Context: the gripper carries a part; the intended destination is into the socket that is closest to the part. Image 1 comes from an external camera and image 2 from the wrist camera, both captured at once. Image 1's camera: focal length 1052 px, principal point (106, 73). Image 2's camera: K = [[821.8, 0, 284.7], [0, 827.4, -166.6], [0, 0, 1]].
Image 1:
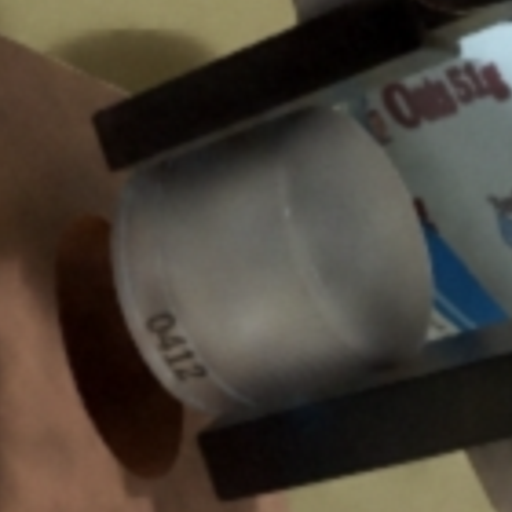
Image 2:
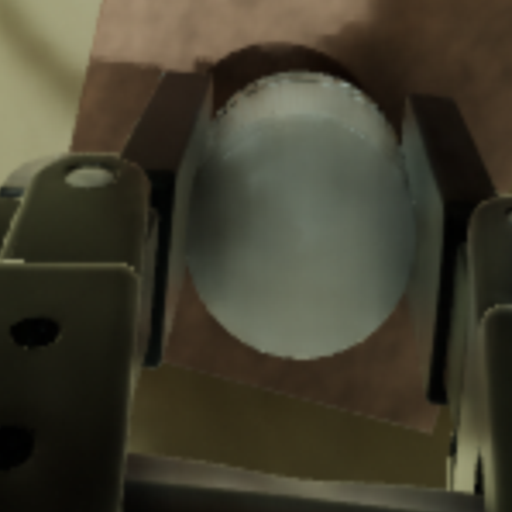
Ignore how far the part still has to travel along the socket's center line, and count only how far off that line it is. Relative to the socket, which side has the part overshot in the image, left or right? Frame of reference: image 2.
Right

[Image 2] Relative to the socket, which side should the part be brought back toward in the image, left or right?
Left

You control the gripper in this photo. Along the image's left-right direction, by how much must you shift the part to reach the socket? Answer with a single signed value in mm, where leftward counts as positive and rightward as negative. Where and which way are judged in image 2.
+4.0 mm

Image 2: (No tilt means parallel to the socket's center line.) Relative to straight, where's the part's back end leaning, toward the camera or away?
It's leaning toward the camera.

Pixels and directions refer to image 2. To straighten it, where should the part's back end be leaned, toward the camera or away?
It should be leaned away from the camera.
